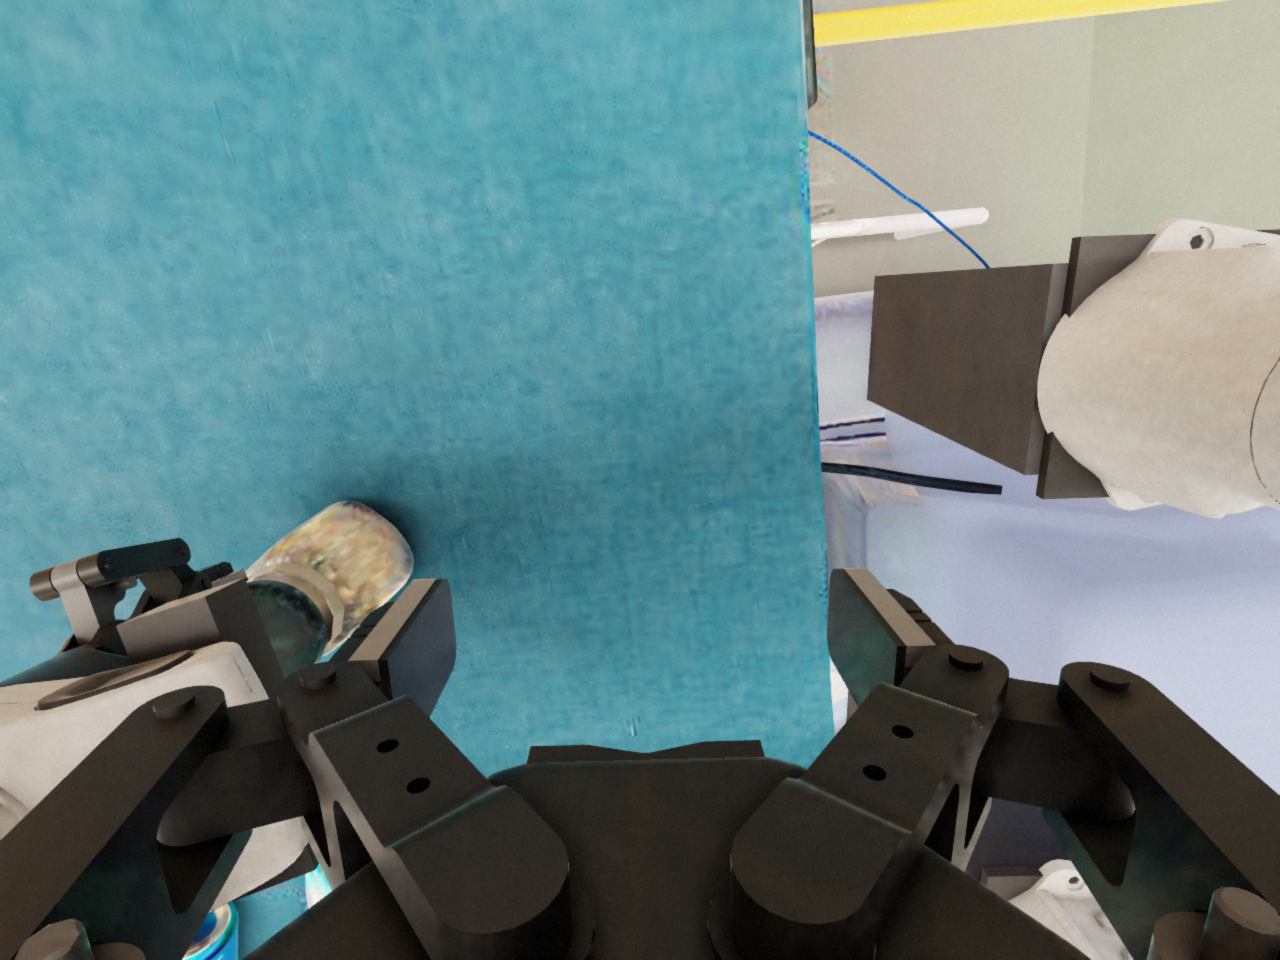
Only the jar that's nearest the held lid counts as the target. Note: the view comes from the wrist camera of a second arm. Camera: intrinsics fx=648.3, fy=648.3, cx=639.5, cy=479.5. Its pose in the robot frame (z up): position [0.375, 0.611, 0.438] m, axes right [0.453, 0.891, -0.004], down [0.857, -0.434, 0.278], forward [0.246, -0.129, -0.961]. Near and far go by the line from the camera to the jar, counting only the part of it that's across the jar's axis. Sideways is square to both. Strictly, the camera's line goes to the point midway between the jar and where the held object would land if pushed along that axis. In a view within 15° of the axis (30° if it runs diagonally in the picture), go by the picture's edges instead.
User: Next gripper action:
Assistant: Swing the held lid's back end 3° down in the image and 14° farther from the camera, pivoting on its leading end. Shift the held lid 1.2 mm up in the image and 0.7 mm farther from the camera. Then push it straight on.

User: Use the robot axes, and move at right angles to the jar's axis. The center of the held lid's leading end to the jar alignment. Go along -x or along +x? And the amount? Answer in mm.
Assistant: -x, 1.0 mm

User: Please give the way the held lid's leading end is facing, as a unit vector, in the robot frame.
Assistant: [0.11, -0.22, -0.97]

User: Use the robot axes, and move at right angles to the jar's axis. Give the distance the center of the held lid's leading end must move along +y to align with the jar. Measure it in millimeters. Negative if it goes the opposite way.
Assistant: -1.0

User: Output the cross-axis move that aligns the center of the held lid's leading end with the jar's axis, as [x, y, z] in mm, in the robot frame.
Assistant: [-1.0, -1.0, 0.0]
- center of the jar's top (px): (283, 618)
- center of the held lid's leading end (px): (262, 639)
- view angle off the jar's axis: 39°

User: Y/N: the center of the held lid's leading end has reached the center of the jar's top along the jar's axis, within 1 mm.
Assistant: no
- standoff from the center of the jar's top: 24.0 mm
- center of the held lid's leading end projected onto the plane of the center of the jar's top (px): (285, 618)
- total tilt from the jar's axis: 14°
